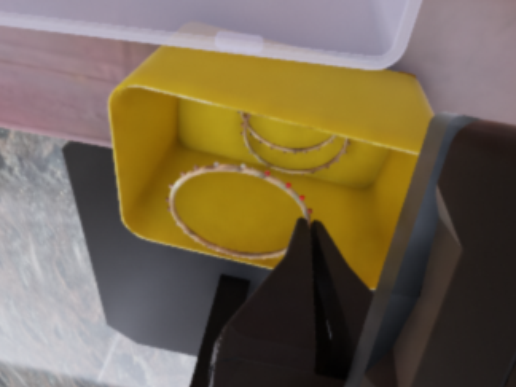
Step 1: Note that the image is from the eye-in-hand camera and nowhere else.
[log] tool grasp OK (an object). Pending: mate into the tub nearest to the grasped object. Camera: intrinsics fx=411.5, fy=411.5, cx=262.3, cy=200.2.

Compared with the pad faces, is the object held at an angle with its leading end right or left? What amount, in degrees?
Can't tell exactly from this view: probably between 7.0° left and 48.0° right. I'd look again from closer, or from another side.
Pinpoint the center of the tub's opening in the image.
[269, 204]
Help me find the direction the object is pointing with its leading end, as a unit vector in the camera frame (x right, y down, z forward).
[0.17, -0.75, 0.64]
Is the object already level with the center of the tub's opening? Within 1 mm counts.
no
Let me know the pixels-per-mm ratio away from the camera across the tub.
1.7
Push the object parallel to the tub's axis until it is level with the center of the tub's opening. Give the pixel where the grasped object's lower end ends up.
[244, 198]
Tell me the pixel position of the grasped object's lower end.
[239, 214]
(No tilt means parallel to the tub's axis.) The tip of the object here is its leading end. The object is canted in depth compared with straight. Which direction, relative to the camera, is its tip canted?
Toward the camera
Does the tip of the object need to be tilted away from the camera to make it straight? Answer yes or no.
yes
